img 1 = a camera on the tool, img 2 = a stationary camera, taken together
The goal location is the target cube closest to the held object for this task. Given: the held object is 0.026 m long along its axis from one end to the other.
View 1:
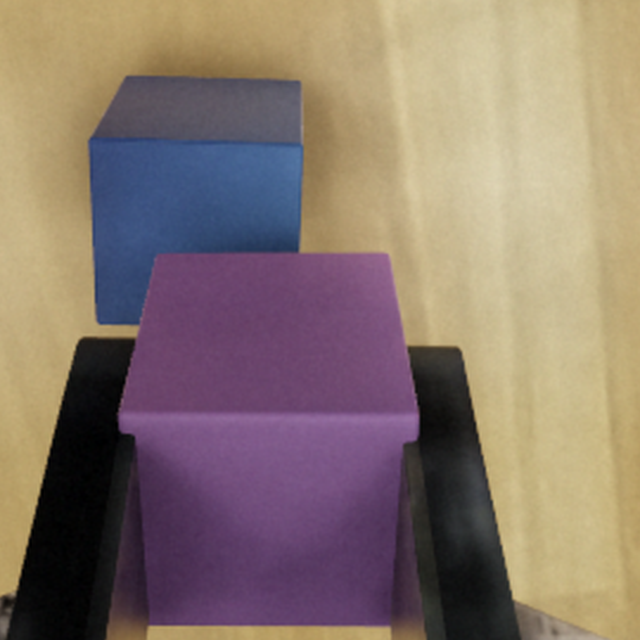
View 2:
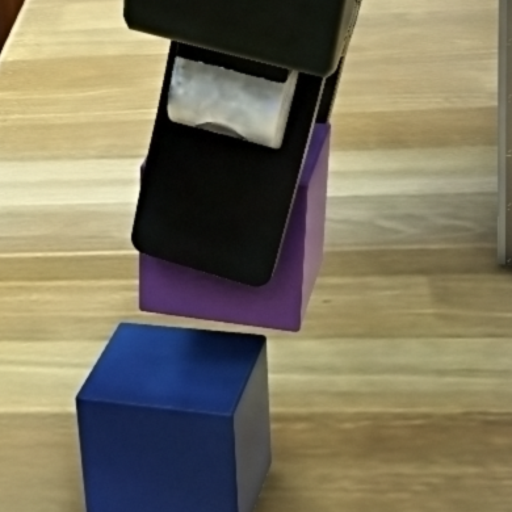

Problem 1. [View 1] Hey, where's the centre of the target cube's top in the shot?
(195, 239)

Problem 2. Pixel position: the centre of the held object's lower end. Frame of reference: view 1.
(274, 345)

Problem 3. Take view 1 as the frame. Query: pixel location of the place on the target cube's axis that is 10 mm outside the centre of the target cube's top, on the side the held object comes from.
(186, 280)

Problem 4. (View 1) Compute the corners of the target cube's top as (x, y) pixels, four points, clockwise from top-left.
(85, 136), (305, 143), (297, 334), (93, 327)

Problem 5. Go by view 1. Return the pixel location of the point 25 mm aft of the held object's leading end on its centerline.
(270, 524)

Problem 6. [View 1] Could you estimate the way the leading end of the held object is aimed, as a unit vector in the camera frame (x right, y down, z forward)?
[0.02, -0.38, 0.92]

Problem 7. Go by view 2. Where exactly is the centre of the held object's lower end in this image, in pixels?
(232, 286)

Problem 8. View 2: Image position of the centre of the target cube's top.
(172, 364)

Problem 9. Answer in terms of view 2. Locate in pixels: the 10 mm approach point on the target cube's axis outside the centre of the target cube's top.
(168, 310)

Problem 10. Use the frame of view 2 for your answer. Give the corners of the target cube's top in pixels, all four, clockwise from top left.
(119, 319), (268, 333), (232, 414), (72, 397)

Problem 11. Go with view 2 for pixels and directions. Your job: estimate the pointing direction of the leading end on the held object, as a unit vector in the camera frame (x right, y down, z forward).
[0.04, 0.91, 0.40]

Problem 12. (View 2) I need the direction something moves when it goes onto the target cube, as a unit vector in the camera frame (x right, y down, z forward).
[0.11, 0.92, 0.38]

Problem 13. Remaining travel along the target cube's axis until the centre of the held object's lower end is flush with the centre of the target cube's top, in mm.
9.9 mm

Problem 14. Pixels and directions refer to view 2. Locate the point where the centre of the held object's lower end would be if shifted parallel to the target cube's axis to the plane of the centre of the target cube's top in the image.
(235, 339)

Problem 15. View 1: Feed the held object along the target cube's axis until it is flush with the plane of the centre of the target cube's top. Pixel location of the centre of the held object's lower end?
(275, 300)

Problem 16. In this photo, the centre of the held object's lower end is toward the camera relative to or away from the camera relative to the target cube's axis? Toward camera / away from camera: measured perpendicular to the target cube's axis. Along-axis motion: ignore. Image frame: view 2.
away

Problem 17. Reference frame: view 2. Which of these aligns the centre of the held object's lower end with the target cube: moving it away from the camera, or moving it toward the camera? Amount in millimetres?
toward, 7.5 mm

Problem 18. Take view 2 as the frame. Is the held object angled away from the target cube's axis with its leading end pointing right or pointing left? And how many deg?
left, 4°

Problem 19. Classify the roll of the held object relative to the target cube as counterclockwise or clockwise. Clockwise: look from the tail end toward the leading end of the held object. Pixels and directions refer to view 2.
counterclockwise

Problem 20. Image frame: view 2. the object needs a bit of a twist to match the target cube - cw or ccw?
cw

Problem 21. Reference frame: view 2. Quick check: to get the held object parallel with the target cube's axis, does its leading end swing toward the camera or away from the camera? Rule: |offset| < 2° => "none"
none
